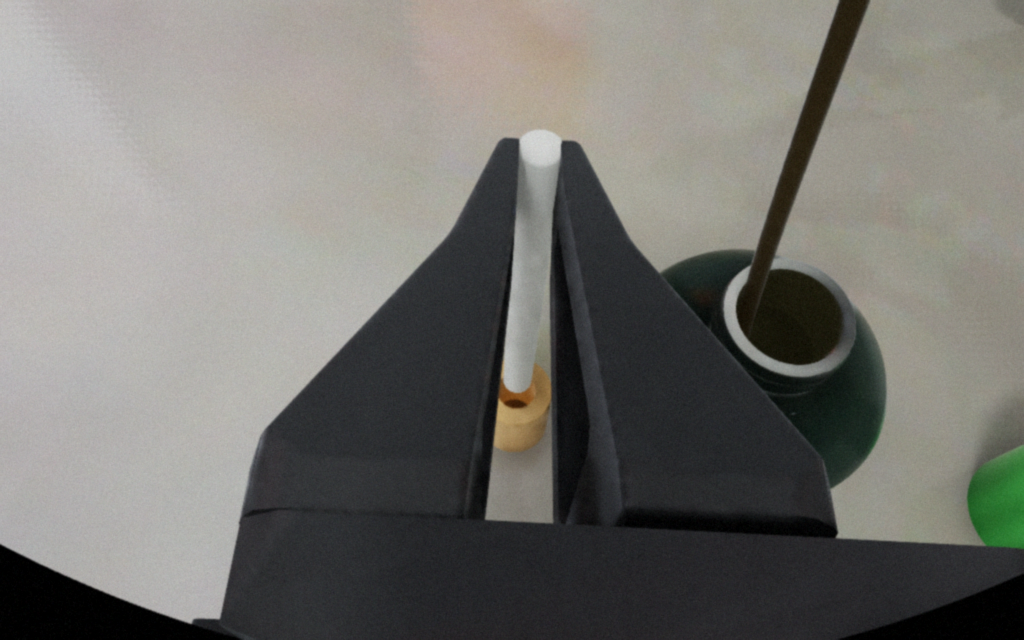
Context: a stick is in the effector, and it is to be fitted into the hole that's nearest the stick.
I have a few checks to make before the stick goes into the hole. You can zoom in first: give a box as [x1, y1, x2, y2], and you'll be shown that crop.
[460, 330, 570, 440]
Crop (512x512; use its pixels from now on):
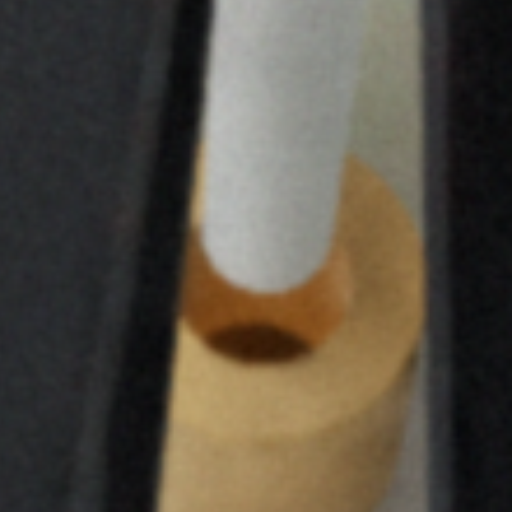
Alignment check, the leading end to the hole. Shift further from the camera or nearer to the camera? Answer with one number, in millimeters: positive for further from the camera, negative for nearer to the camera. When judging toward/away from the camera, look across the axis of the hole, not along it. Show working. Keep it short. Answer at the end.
Leading end at (266, 237), hole at (262, 280)
Gap along the axis ≈ 2.7 mm
Pushed straight in, it lands at (265, 253)
Its miss has a component of 27.5 px further from the camera
Scale that way ≈ 15.1 px/mm
Offset = 27.5 / 15.1 = 1.8 mm
So: -1.8
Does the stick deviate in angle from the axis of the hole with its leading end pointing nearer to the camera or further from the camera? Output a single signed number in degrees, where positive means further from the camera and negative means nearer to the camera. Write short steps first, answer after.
Leading end at (266, 237)
30 mm back along its center line: (287, 30)
If it were straight, that would be at (281, 29)
The difference has a component of 0.3 px nearer to the camera
At about 16.83 px/mm, that's 0.3 / 16.83 = 0.0 mm
Its top leans asin(0.0 / 30) = 0° that way
So: 0
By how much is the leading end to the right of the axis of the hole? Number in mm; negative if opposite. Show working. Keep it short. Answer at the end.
Leading end at (266, 237), hole at (262, 280)
Gap along the axis ≈ 2.7 mm
Pushed straight in, it lands at (265, 253)
Its miss has a component of 1.0 px to the right
Scale that way ≈ 16.15 px/mm
Offset = 1.0 / 16.15 = 0.1 mm
So: 0.1
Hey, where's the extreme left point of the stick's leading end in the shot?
(201, 231)
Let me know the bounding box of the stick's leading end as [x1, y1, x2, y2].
[202, 177, 330, 297]
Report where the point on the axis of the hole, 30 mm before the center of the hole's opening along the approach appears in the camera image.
(276, 81)
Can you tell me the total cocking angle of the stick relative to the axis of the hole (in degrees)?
1°
